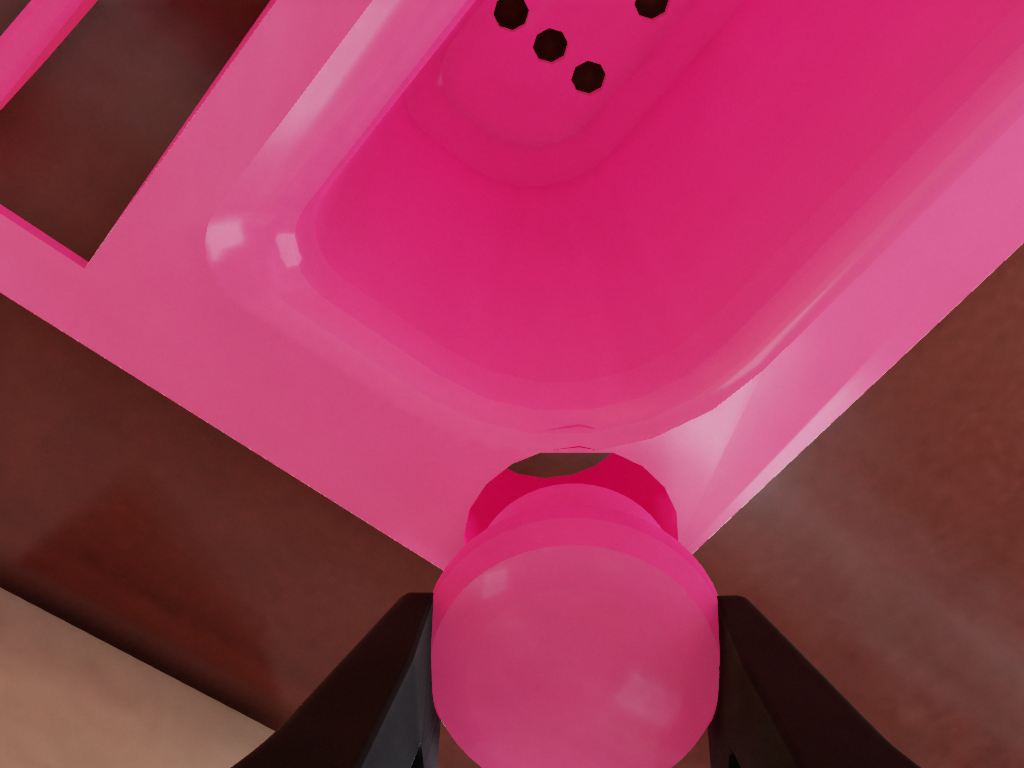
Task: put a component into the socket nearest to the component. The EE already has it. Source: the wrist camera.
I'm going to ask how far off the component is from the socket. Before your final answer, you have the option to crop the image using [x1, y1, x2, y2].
[210, 218, 760, 768]
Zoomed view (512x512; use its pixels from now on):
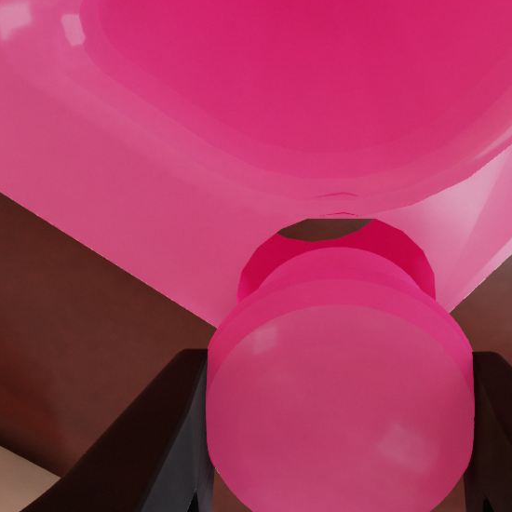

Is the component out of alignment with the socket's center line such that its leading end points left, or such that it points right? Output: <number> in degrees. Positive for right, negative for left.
4

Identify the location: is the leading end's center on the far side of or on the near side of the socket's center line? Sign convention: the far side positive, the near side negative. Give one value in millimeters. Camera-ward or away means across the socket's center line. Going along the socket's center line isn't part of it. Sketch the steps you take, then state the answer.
Leading end at (339, 333), socket at (336, 296)
Gap along the axis ≈ 5.0 mm
Pushed straight in, it lands at (335, 308)
Its miss has a component of 11.5 px to the far side
Scale that way ≈ 6.76 px/mm
Offset = 11.5 / 6.76 = 1.7 mm
Final answer: 1.7

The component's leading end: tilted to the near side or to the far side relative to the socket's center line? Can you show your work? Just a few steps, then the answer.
Leading end at (339, 333)
20 mm back along its center line: (339, 426)
If it were straight, that would be at (358, 454)
The difference has a component of 27.1 px to the near side
At about 7.55 px/mm, that's 27.1 / 7.55 = 3.6 mm
Its tail end leans asin(3.6 / 20) = 10° that way, so its leading end points to the far side
Final answer: far side
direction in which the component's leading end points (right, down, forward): [0.05, -0.31, 0.95]
